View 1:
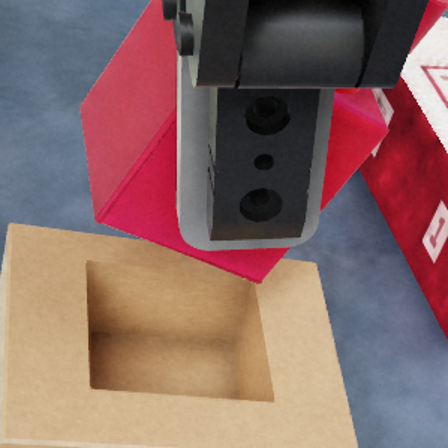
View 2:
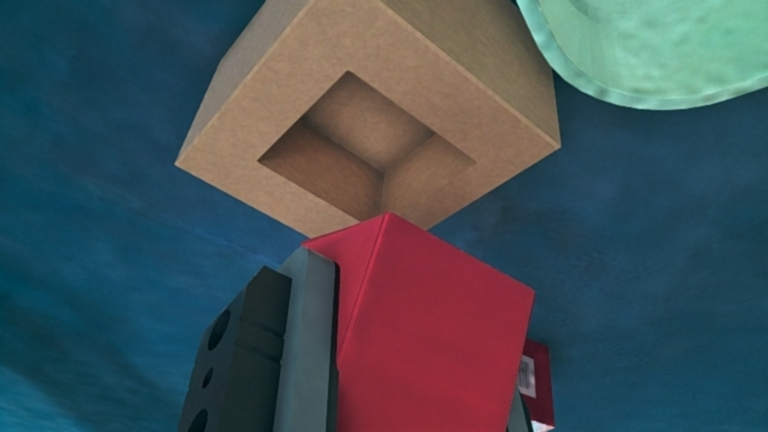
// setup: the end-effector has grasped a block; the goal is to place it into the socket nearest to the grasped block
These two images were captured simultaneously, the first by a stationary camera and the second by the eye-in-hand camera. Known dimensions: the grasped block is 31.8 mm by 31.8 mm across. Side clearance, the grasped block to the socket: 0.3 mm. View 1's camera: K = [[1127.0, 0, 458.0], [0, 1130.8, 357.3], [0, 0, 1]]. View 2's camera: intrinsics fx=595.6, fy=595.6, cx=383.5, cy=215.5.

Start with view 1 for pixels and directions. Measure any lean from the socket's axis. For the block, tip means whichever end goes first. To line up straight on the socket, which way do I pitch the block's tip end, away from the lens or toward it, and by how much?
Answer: Away from the lens, 6°
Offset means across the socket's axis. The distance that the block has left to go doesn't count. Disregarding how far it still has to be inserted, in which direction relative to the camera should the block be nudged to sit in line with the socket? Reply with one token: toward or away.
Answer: toward
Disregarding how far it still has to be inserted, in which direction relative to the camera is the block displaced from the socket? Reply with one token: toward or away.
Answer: away
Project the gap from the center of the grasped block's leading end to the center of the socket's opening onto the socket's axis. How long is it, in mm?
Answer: 22.6 mm
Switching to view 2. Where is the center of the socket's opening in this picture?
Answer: (364, 161)
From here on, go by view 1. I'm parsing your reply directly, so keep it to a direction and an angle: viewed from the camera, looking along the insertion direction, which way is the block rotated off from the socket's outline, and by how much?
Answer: counterclockwise 3°
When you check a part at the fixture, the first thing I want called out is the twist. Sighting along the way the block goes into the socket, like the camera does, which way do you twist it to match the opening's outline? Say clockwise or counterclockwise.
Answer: clockwise
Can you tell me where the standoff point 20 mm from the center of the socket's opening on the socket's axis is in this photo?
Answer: (203, 249)
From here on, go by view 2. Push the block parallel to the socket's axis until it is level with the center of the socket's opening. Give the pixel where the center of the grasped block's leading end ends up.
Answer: (419, 173)
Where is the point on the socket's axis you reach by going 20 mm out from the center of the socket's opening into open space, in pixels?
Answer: (350, 240)
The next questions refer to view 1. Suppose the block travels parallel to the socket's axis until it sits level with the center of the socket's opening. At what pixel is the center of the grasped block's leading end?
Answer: (145, 288)
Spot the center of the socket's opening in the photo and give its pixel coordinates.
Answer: (178, 330)
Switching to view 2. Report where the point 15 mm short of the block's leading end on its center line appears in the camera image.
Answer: (388, 343)
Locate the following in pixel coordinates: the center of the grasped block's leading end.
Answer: (412, 264)
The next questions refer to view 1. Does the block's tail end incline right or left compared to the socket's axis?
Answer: Right
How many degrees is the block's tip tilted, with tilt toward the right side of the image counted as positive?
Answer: -18°
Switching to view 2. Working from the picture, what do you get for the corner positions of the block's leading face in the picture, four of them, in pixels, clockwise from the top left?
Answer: (301, 240), (388, 209), (537, 291), (428, 302)
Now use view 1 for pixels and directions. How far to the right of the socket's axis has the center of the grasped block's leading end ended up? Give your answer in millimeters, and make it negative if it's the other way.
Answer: -7.9
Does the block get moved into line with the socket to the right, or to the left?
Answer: right
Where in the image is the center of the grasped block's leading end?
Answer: (170, 195)
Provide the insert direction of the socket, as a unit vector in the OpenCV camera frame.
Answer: [-0.37, 0.68, 0.63]
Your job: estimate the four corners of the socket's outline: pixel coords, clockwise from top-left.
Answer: (85, 260), (254, 280), (275, 402), (89, 388)
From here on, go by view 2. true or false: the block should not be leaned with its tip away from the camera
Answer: false
